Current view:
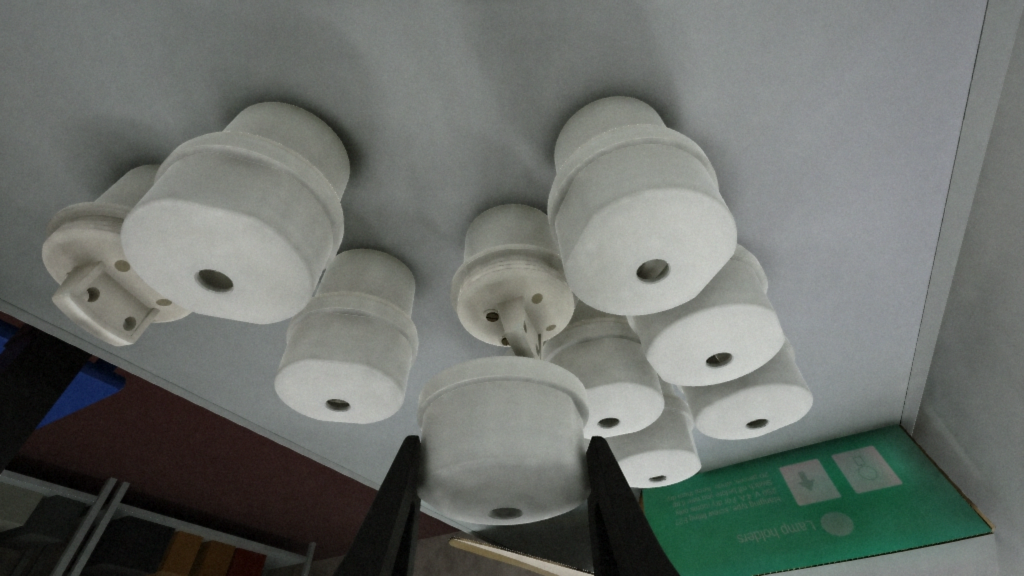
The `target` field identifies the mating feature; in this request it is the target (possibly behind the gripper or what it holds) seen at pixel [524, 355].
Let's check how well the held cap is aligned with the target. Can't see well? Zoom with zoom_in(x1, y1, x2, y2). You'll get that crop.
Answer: zoom_in(430, 276, 730, 576)
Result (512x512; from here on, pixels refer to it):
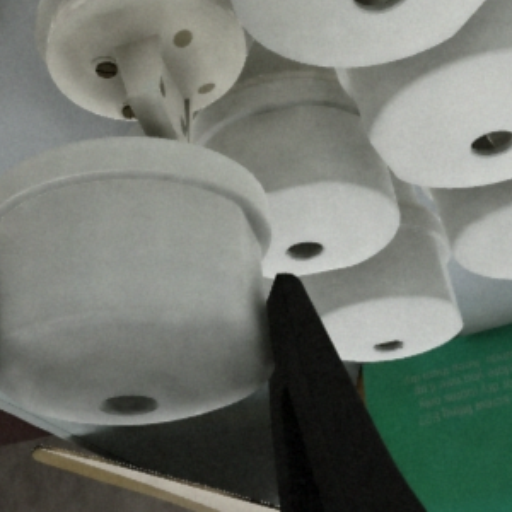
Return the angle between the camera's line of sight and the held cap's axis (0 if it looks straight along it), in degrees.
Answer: 61
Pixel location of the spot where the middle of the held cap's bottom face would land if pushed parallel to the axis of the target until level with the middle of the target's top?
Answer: x=123, y=133
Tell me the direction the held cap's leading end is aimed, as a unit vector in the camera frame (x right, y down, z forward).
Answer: [-0.03, -0.72, 0.69]
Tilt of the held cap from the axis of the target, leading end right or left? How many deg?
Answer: 0°
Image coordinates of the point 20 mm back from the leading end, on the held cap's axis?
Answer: x=127, y=330
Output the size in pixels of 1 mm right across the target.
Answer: 5.1
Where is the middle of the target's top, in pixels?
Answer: x=161, y=135
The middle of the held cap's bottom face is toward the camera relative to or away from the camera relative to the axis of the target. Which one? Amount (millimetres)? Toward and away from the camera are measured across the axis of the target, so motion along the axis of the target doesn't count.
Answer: 1 mm toward
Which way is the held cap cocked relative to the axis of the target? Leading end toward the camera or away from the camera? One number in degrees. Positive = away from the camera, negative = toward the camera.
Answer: -1
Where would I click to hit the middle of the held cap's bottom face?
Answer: x=125, y=218
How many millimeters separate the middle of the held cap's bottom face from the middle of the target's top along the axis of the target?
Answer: 18 mm
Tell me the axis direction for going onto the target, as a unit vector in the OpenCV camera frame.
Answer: [-0.03, -0.71, 0.70]
